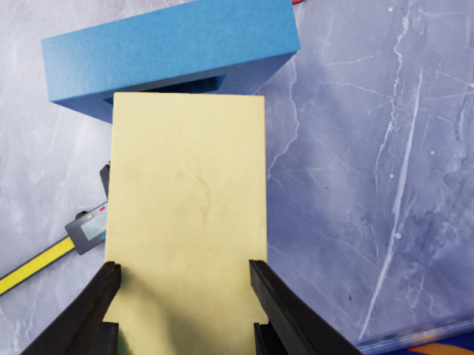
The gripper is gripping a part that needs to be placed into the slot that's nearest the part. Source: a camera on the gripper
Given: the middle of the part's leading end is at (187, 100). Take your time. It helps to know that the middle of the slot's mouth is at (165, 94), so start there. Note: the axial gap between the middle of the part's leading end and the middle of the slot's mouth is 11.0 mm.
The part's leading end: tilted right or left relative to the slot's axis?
right
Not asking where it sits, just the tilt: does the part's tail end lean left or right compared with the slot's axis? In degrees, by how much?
11° left
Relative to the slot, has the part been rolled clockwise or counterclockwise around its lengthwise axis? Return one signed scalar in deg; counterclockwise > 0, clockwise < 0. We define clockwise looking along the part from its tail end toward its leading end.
-5
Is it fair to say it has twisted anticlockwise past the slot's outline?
No
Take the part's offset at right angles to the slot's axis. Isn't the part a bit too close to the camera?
Yes
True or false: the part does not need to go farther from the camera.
False
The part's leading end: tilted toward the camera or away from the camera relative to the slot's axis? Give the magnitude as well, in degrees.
3° away
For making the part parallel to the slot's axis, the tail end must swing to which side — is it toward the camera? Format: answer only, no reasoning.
no
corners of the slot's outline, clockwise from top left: (101, 99), (226, 73), (219, 89), (119, 109)
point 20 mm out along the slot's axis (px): (170, 126)
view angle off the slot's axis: 70°
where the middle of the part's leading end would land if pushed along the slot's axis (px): (183, 79)
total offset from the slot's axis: 19.3 mm
